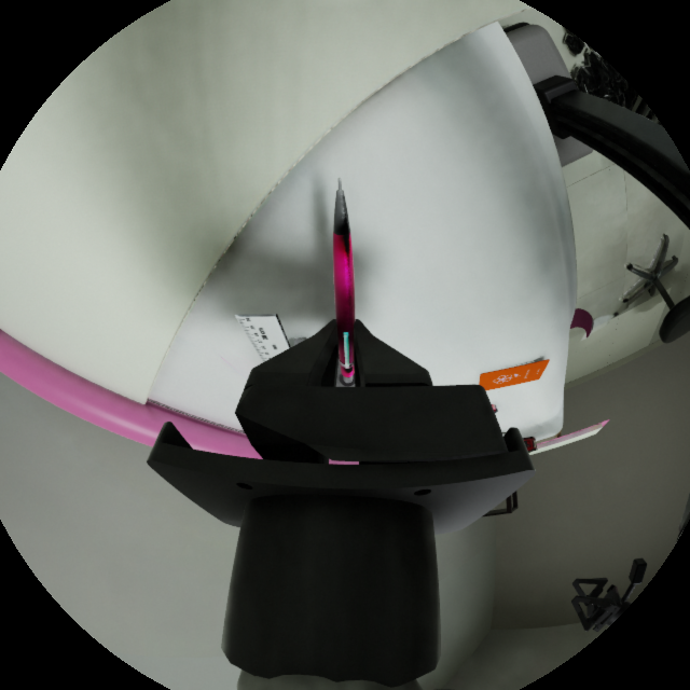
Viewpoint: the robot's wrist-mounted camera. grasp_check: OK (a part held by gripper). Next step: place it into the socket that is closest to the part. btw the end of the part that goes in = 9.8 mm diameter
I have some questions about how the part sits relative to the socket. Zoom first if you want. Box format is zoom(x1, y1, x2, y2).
zoom(300, 320, 410, 430)
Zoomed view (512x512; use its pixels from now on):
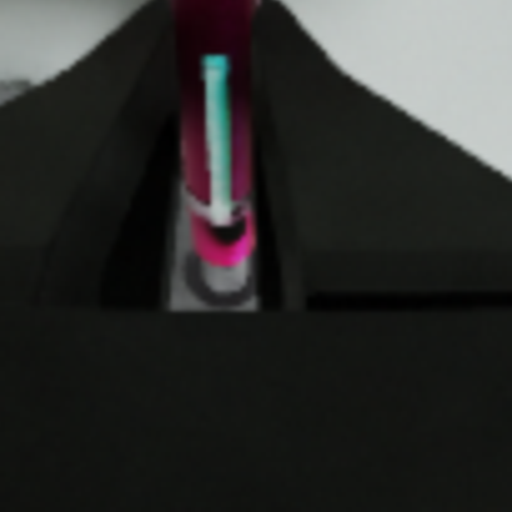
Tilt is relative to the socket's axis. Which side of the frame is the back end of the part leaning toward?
Left
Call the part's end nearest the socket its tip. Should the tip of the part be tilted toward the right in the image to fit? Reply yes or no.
no
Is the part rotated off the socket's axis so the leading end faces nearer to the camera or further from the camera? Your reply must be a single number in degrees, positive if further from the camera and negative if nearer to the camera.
4
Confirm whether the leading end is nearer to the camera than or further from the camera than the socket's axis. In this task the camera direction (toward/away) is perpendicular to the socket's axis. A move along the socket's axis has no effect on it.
nearer
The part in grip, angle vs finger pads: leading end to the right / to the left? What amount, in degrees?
0°
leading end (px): (225, 274)
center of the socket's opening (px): (222, 271)
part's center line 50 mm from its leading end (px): (218, 107)
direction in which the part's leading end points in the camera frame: [0.03, 0.53, 0.85]
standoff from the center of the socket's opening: 2.2 mm
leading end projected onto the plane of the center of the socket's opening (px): (223, 280)
